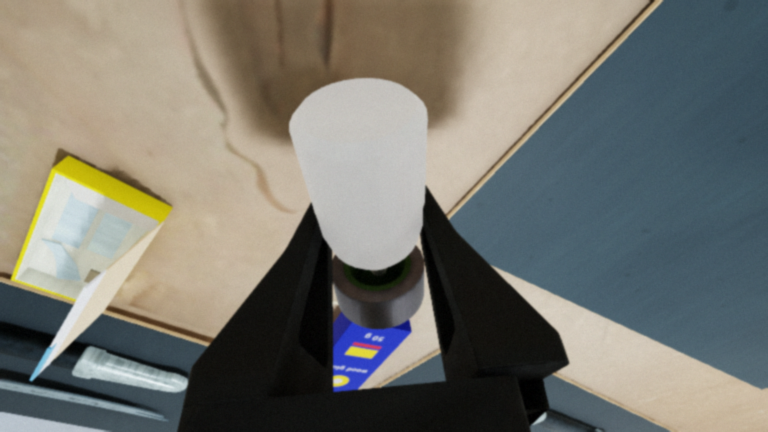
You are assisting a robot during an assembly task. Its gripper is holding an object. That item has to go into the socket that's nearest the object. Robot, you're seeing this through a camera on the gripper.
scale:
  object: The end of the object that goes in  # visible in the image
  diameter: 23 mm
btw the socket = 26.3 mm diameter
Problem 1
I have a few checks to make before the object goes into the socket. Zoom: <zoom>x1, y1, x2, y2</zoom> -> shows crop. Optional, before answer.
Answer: <zoom>200, 30, 500, 330</zoom>
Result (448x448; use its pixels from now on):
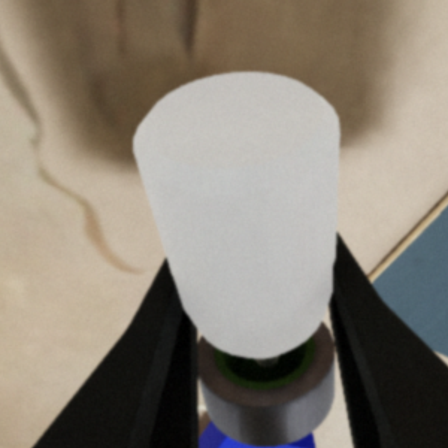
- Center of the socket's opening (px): x=264, y=348
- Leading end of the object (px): x=267, y=357
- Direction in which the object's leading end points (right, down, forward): [0.06, 0.67, 0.74]
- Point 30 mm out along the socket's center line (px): x=255, y=275
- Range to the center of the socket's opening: 16.3 cm
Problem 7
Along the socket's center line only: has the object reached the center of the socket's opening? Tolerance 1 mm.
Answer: Yes
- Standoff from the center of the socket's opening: 0.5 mm
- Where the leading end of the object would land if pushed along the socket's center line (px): x=267, y=358
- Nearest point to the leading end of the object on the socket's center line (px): x=264, y=347
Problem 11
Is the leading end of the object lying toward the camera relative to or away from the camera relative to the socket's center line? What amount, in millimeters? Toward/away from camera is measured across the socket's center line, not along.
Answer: Toward, 4.1 mm
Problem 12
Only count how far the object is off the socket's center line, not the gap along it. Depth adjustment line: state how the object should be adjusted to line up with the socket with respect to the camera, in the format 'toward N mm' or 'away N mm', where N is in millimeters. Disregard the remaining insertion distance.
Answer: away 4.1 mm
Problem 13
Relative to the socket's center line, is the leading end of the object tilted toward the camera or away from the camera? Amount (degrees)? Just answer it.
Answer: Away, 7°
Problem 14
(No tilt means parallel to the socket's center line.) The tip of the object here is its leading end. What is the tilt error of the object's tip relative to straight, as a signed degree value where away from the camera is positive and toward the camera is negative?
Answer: +7°
